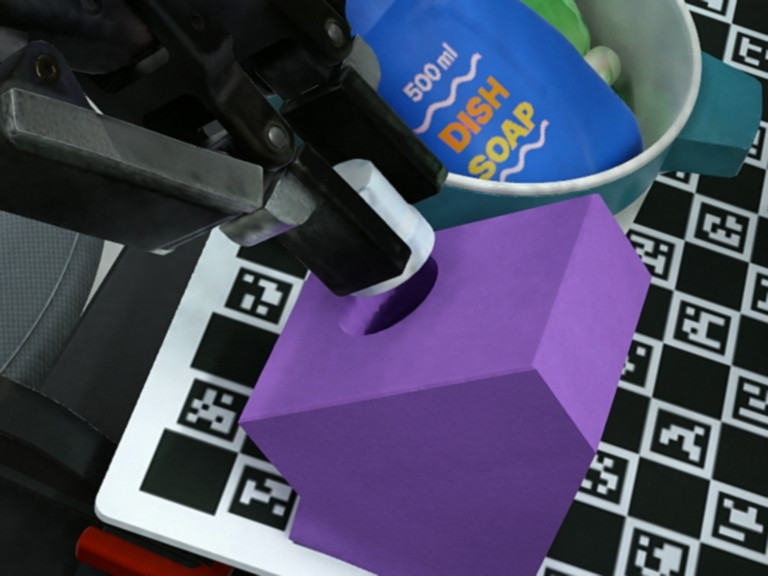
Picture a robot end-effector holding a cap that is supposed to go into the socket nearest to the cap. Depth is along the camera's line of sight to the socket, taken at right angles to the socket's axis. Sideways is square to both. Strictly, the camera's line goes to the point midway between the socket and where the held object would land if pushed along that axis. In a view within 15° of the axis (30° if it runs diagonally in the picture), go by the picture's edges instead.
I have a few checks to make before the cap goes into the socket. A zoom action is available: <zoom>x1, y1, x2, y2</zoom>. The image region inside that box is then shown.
<zoom>290, 180, 540, 430</zoom>
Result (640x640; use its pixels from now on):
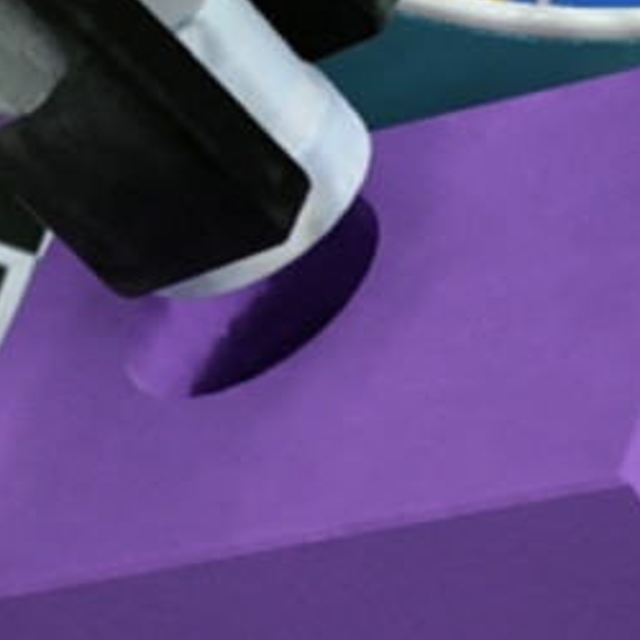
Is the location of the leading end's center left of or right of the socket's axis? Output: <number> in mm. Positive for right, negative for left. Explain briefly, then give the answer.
Leading end at [252, 204], socket at [250, 290]
Gap along the axis ≈ 7.9 mm
Pushed straight in, it lands at [297, 265]
Its miss has a component of 53.0 px right
Scale that way ≈ 10.88 px/mm
Offset = 53.0 / 10.88 = 4.9 mm
Answer: 4.9
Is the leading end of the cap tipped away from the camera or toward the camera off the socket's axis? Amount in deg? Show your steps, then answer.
If it were straight, the cap would be seen about 60° from end-on
It's seen about 58° from end-on
Its back end leans 60 - 58 = 2° toward the camera, so its leading end points away from the camera
Answer: away, 2°
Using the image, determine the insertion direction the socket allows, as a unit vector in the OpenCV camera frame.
[0.52, 0.69, 0.50]
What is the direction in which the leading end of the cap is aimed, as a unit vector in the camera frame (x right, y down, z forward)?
[0.48, 0.69, 0.53]
